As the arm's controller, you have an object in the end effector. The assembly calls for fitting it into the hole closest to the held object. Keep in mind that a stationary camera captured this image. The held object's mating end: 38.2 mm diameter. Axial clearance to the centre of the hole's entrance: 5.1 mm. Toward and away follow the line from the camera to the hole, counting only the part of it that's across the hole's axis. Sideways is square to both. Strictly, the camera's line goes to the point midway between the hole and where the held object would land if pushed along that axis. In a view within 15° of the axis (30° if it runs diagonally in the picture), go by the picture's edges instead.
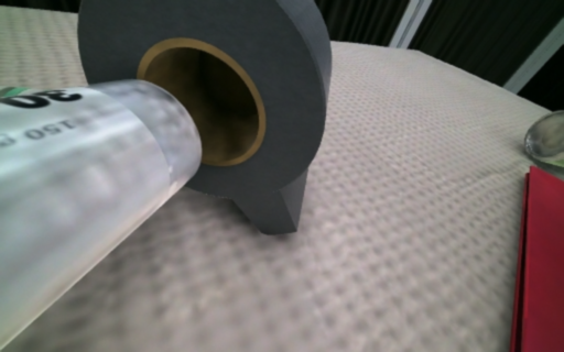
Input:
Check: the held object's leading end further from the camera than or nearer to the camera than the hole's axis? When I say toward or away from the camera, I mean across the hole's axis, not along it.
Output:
Further
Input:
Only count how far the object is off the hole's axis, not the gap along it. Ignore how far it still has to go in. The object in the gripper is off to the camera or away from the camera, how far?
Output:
Away from the camera, 17.6 mm.
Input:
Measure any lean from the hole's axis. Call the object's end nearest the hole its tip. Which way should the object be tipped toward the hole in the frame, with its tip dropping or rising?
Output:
rising
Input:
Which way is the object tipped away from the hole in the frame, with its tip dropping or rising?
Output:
dropping
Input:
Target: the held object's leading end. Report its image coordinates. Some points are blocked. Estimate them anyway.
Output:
(154, 136)
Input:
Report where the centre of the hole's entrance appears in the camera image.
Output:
(201, 113)
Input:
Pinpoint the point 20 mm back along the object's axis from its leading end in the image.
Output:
(103, 161)
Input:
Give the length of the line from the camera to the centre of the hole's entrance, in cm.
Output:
8.4 cm
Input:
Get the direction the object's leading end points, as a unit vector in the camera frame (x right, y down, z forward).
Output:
[0.24, -0.48, 0.84]
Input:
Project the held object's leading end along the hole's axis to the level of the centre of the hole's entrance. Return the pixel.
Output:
(163, 128)
